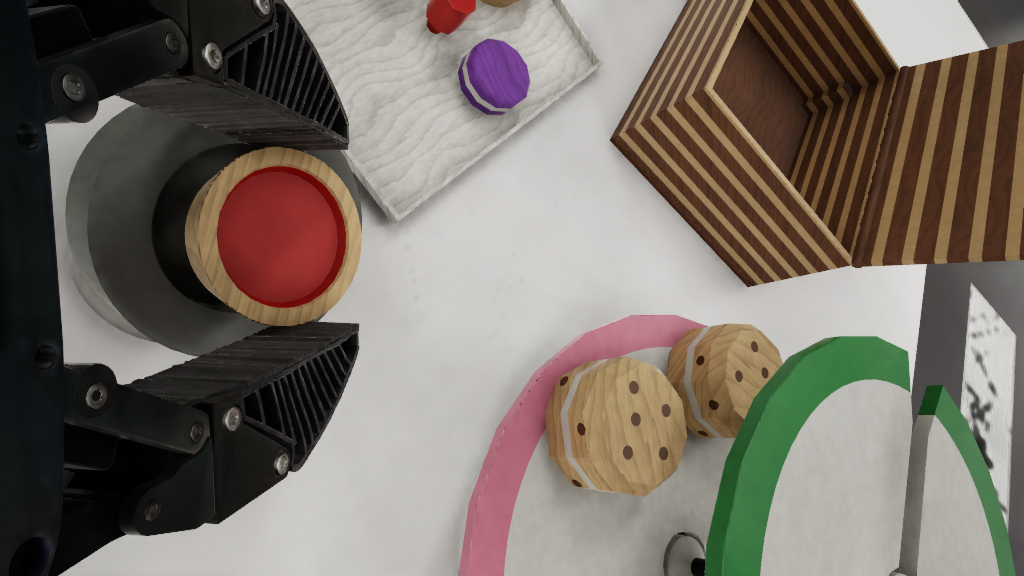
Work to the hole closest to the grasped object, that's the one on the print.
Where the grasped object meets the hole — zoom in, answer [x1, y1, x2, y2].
[100, 90, 460, 450]
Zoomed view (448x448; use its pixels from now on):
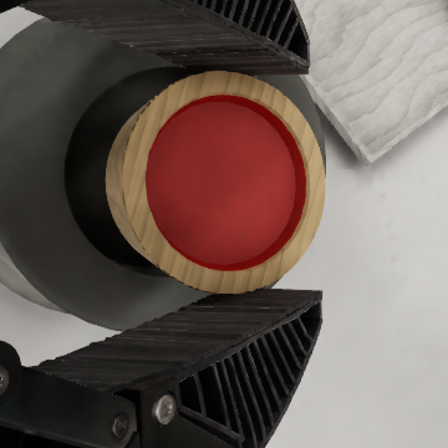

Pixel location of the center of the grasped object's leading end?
(197, 184)

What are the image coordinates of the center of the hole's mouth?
(181, 174)

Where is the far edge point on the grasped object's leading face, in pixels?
(272, 212)

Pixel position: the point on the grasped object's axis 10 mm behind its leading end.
(219, 183)

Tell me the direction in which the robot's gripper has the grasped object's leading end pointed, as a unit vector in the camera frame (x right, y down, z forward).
[-0.77, -0.05, 0.64]

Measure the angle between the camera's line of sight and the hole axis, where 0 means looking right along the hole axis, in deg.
24

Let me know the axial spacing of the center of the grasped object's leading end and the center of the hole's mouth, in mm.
9.6

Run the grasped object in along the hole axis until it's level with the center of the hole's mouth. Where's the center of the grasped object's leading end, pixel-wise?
(181, 178)

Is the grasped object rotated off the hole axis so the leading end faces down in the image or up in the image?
Down

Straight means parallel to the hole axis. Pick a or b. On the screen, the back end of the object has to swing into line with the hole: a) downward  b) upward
a

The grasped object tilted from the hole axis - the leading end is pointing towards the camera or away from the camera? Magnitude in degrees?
2 degrees towards

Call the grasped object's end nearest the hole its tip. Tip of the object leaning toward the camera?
Yes
